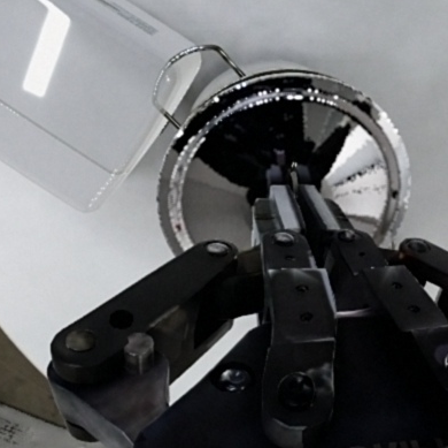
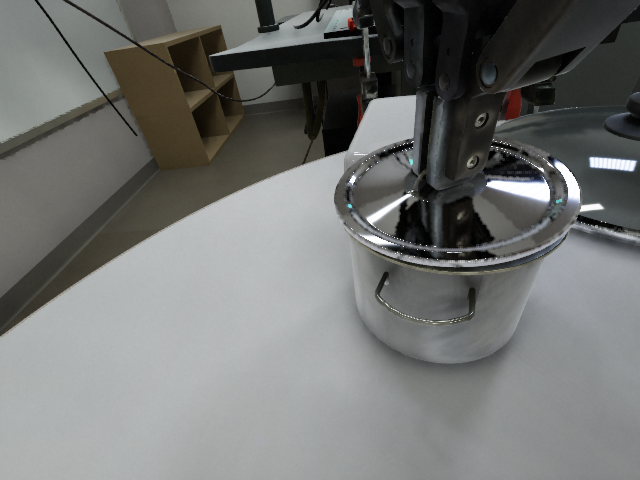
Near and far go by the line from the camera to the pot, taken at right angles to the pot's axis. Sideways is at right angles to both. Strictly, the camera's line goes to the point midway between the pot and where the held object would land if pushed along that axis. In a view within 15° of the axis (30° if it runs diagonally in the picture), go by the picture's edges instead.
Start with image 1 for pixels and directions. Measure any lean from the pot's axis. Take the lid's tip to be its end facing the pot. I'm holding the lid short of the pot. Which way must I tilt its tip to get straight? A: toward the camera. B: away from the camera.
B
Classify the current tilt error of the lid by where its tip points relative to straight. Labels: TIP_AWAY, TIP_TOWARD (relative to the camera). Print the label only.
TIP_TOWARD
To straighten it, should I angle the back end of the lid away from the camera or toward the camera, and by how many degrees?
Toward the camera, 4 degrees
